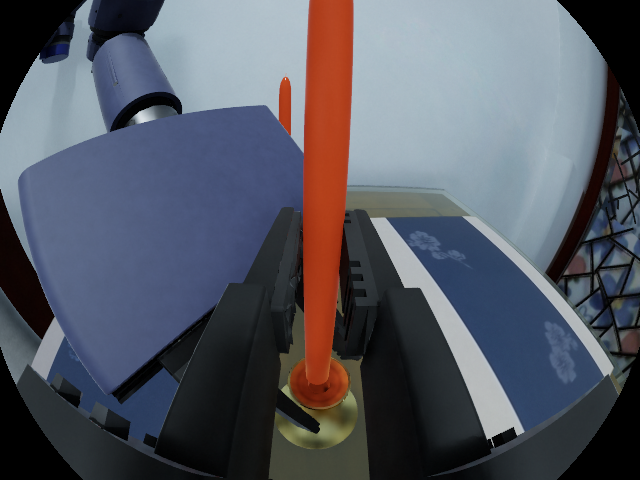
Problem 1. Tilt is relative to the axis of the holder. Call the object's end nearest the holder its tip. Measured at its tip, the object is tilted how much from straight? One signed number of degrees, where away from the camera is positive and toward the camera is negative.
-3.5°
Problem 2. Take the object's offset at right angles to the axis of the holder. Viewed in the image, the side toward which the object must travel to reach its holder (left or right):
Right
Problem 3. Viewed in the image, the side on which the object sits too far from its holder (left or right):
Left
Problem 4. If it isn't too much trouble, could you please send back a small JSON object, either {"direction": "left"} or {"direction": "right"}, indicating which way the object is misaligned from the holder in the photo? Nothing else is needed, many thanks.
{"direction": "left"}
